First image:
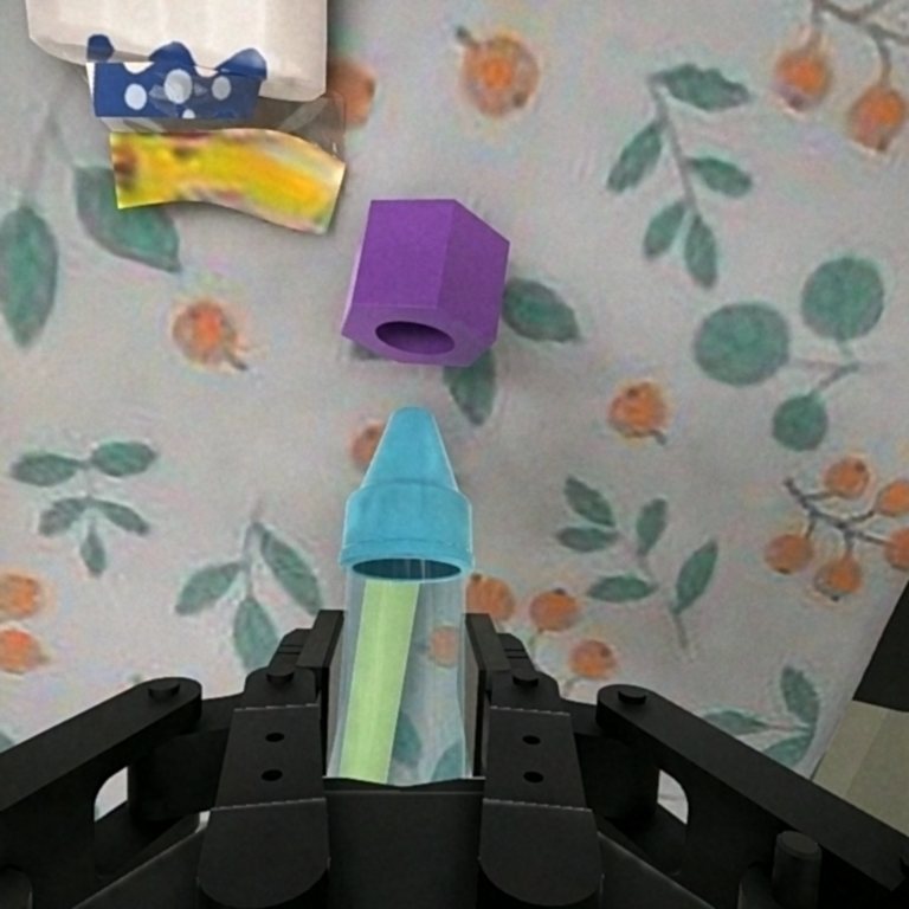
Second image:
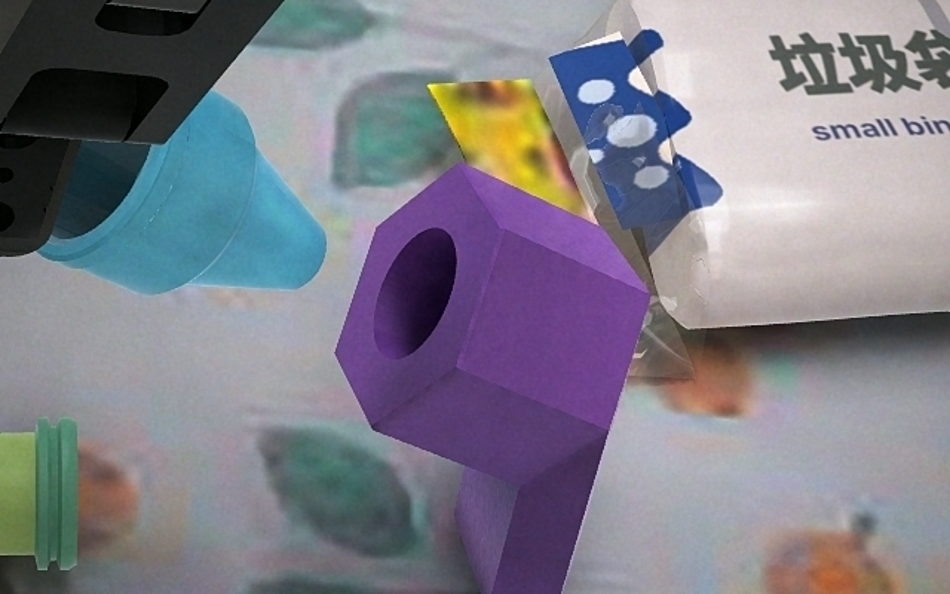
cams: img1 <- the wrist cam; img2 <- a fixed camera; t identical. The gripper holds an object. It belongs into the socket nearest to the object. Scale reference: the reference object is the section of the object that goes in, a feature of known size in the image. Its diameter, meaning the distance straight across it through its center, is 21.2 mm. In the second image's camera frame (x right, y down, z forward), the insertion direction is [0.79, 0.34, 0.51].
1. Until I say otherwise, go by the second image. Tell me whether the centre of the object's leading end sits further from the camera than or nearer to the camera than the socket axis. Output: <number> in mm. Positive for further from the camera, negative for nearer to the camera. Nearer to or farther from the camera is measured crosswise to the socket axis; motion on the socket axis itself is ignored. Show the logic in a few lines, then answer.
The second image: leading end at (303, 257), socket at (414, 293)
The first image: leading end at (412, 414), socket at (415, 338)
Let g be the gap along the axis, d the offset away from the second image's camera, and s the offset downward in the second image
s ≈ 1.6 mm
In the second image it looks 17.7 mm out along the axis: 0.87 g + 0.48 d = 17.7
In the first image it looks 2.8 mm across the axis (right is positive): -0.76 d + 0.65 s = 2.8
Solving: g = 21.6 mm, d = -2.3 mm
=> -2.3
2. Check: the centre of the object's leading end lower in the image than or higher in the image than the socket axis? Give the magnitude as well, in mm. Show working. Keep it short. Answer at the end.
Leading end at (303, 257), socket at (414, 293)
Gap along the axis ≈ 21.5 mm
Pushed straight in, it lands at (416, 305)
Its miss has a component of 10.0 px toward the bottom of the picture
Scale that way ≈ 6.32 px/mm
Offset = 10.0 / 6.32 = 1.6 mm
=> lower, 1.6 mm
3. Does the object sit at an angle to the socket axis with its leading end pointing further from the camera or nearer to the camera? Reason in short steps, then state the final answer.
If it were straight, the object would be seen about 64° from end-on
It's seen about 52° from end-on
Its tail end leans 64 - 52 = 12° nearer to the camera, so its leading end points further from the camera
=> further
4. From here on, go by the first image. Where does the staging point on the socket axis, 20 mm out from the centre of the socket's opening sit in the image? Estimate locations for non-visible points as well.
(403, 407)
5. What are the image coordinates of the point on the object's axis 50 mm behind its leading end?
(405, 602)
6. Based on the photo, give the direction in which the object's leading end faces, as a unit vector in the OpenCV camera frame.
[0.01, -0.93, 0.37]
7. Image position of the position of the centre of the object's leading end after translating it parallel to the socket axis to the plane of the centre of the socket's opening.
(425, 340)
